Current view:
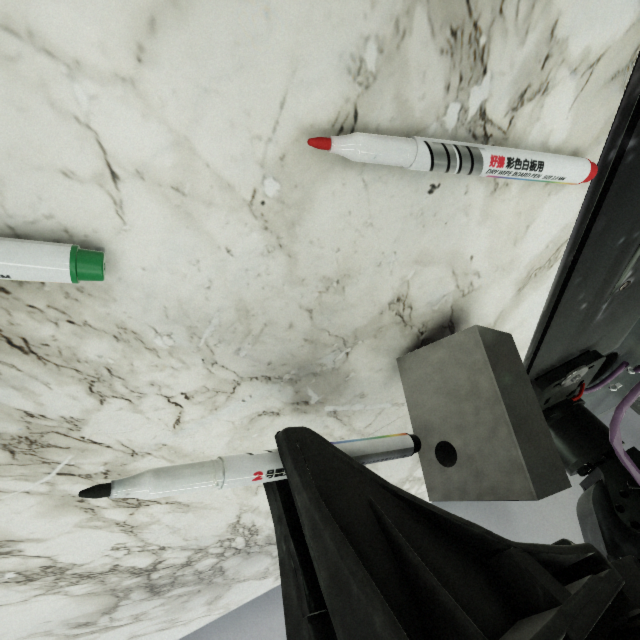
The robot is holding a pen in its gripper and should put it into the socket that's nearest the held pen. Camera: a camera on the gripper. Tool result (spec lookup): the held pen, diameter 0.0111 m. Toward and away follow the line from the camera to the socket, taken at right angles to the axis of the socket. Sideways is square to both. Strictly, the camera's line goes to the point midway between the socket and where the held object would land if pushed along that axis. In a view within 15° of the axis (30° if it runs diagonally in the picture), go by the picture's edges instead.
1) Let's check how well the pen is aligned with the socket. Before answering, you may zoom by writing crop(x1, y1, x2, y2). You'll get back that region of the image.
crop(340, 370, 470, 500)
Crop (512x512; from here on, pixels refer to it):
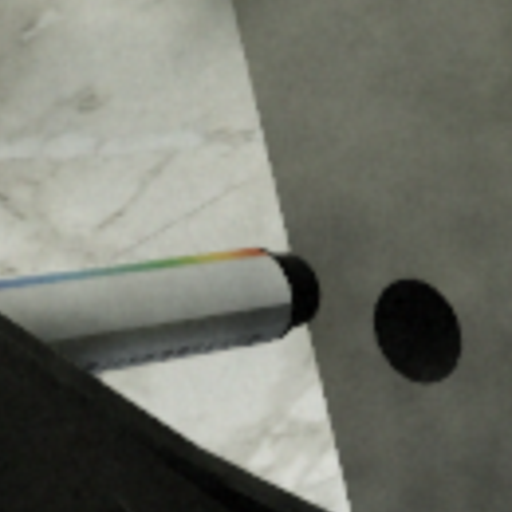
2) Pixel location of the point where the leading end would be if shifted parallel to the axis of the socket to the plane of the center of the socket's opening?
[383, 279]
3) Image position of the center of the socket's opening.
[416, 330]
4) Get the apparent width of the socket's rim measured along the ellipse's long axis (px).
110 px
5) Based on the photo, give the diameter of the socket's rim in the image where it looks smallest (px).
82 px
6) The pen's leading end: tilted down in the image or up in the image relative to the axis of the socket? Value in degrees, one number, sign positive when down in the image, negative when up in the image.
-1.4
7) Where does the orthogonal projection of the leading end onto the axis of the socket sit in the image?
[325, 344]
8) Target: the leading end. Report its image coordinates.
[293, 288]
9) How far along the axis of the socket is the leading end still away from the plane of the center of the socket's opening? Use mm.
19 mm
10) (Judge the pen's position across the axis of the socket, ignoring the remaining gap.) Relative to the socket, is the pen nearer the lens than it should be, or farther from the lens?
Farther
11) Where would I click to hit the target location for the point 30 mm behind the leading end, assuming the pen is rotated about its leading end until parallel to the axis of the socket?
[125, 307]
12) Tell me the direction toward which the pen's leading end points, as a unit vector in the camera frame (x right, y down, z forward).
[0.80, 0.13, 0.59]
